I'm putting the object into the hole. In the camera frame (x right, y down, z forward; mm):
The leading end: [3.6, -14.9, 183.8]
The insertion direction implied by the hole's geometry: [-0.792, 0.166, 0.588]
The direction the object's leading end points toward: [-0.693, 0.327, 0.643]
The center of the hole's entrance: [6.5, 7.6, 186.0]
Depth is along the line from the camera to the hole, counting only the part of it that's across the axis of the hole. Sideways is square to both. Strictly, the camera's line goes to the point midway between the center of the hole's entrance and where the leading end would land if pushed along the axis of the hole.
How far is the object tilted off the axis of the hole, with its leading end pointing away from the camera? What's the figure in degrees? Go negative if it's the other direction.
5
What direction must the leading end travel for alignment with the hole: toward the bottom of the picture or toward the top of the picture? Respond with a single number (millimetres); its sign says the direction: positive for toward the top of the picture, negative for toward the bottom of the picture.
-23
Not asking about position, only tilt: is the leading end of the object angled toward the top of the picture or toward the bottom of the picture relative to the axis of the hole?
down
